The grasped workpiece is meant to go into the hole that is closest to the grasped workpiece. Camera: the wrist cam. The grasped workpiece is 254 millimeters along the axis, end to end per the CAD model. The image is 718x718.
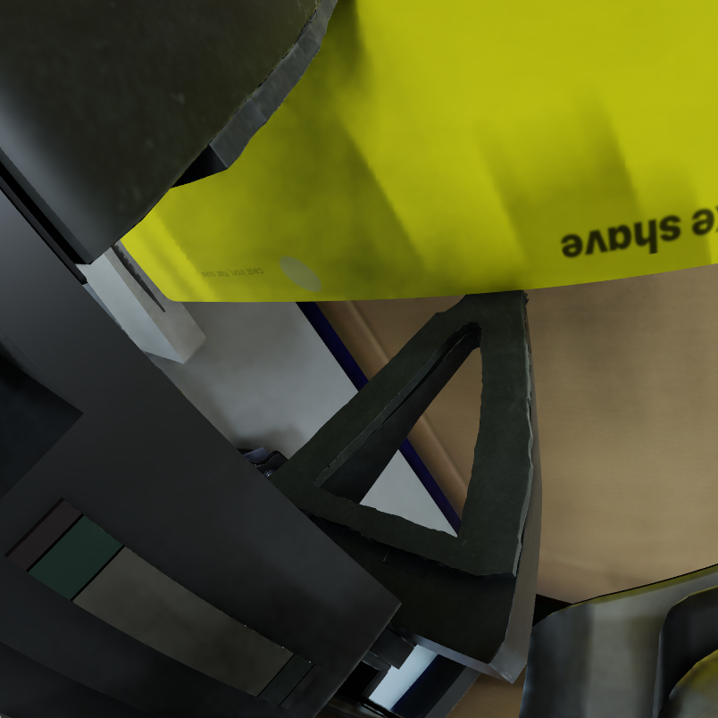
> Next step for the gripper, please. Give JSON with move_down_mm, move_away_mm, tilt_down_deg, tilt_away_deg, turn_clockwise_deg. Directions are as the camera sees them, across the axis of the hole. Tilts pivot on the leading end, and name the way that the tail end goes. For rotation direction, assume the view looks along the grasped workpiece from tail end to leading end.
{"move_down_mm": 6.0, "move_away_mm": 5.1, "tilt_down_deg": 4, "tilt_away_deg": -3, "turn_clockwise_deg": 0}
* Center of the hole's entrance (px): (109, 239)
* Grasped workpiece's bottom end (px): (110, 223)
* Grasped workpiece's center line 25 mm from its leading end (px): (148, 215)
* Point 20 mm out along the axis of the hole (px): (134, 239)
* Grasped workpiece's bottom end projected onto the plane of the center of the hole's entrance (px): (96, 223)
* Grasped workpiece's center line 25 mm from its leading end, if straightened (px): (145, 220)
